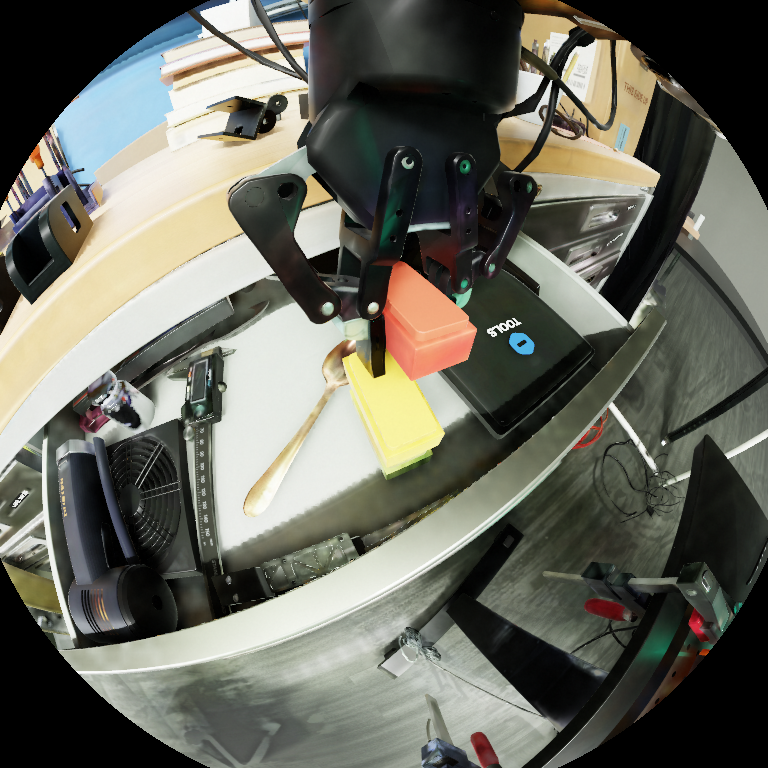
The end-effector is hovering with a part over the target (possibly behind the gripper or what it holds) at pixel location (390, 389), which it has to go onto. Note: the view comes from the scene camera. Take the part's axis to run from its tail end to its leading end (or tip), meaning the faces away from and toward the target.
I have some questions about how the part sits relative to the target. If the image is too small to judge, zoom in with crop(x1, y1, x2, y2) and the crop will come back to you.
crop(300, 250, 540, 490)
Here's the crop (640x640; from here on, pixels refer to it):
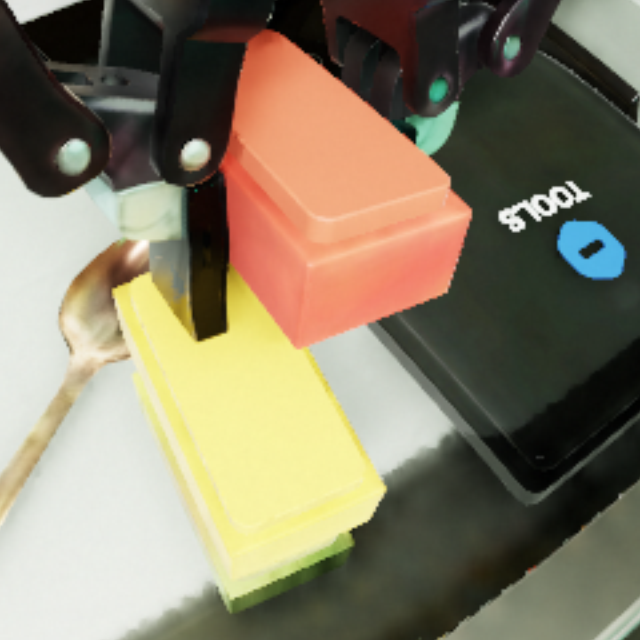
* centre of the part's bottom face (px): (282, 211)
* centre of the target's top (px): (240, 371)
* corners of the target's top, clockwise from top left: (122, 280), (243, 237), (375, 475), (237, 534)
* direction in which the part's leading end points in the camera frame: [-0.04, 0.65, 0.76]
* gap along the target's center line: 16.8 mm
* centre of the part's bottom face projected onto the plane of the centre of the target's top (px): (277, 263)
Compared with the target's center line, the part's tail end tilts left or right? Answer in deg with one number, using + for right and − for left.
+1.4
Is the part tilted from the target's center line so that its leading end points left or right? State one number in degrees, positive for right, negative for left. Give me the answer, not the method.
-1.4
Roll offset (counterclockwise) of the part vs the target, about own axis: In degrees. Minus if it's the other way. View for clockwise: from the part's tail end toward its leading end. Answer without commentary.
+3.7
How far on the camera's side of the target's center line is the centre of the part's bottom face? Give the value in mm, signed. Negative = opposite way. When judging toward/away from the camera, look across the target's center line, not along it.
-26.2
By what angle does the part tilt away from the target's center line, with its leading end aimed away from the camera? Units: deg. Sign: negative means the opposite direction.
-10.9
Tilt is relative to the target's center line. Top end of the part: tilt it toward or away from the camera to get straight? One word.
toward
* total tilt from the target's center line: 11.0°
